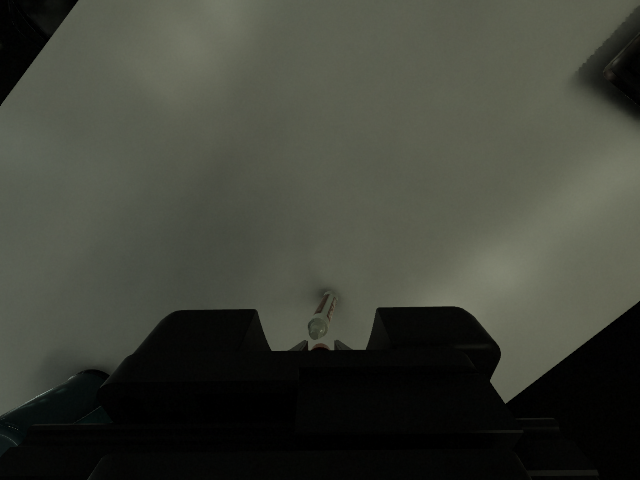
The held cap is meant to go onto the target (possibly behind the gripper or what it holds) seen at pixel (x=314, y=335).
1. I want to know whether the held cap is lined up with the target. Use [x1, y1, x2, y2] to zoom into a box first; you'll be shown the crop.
[270, 300, 370, 400]
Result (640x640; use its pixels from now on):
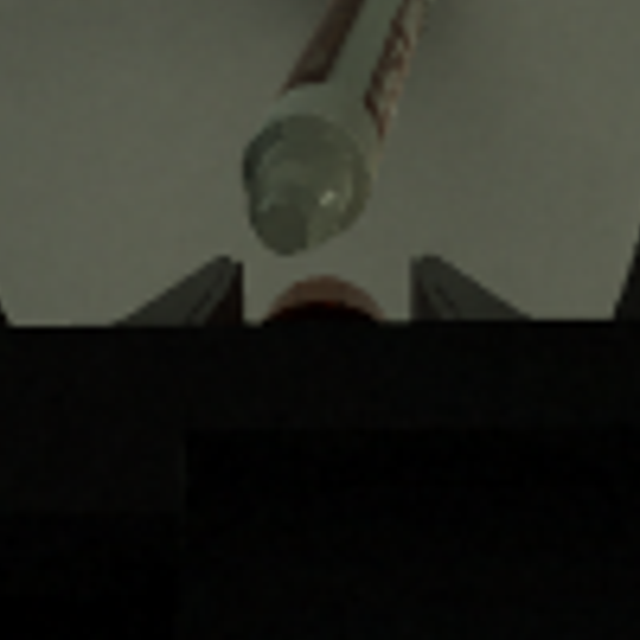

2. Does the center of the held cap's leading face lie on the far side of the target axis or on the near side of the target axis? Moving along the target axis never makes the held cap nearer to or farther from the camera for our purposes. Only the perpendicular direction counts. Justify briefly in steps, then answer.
Leading end at (327, 350), target at (283, 230)
Gap along the axis ≈ 18.6 mm
Pushed straight on, it lands at (347, 268)
Its miss has a component of 15.5 px to the far side
Scale that way ≈ 8.17 px/mm
Offset = 15.5 / 8.17 = 1.9 mm
So: Far side

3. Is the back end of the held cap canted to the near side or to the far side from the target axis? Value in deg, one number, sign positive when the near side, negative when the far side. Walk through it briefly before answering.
If it were straight, the held cap would be seen about 29° from end-on
It's seen about 15° from end-on
Its back end leans 29 - 15 = 14° to the near side, so its leading end points to the far side
So: 14

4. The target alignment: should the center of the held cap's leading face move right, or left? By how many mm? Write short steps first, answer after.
Leading end at (327, 350), target at (283, 230)
Gap along the axis ≈ 18.6 mm
Pushed straight on, it lands at (347, 268)
Its miss has a component of 72.2 px right
Scale that way ≈ 8.45 px/mm
Offset = 72.2 / 8.45 = 8.5 mm
So: Left, 8.5 mm

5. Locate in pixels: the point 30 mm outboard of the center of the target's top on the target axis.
(236, 362)

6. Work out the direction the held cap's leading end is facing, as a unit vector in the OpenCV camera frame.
[0.07, 0.21, 0.98]

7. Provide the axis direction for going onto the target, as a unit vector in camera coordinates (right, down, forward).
[0.13, -0.02, 0.99]
